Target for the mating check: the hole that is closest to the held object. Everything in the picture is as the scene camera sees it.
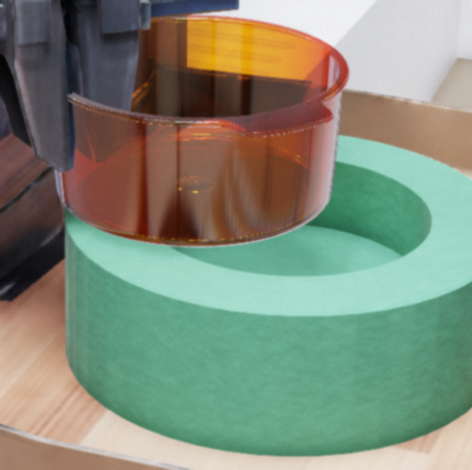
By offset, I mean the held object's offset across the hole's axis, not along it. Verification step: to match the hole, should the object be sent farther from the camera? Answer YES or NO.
NO
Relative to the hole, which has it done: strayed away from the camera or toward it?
away
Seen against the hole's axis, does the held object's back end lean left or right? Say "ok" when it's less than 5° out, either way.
ok
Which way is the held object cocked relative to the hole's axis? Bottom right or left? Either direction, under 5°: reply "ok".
ok
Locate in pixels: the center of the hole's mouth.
(287, 212)
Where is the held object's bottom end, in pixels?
(194, 191)
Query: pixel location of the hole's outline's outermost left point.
(142, 207)
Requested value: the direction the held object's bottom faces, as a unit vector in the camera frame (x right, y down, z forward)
[-0.04, 0.90, 0.42]
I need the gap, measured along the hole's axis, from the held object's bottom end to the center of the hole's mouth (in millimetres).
2.2
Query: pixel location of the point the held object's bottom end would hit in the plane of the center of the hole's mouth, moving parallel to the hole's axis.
(194, 198)
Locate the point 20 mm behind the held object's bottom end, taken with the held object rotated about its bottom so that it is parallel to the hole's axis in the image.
(196, 126)
